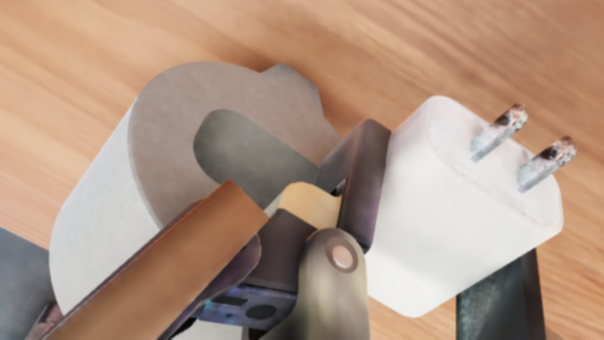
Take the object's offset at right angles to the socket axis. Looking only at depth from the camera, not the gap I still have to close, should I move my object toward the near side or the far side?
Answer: Toward the near side.

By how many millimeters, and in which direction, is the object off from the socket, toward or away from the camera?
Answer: 7.0 mm away from the camera

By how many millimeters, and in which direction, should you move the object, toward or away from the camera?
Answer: 7.0 mm toward the camera

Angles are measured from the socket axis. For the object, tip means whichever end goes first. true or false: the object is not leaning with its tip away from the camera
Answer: false

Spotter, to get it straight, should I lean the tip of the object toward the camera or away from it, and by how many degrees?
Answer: Toward the camera, 6°

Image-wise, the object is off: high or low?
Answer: Low
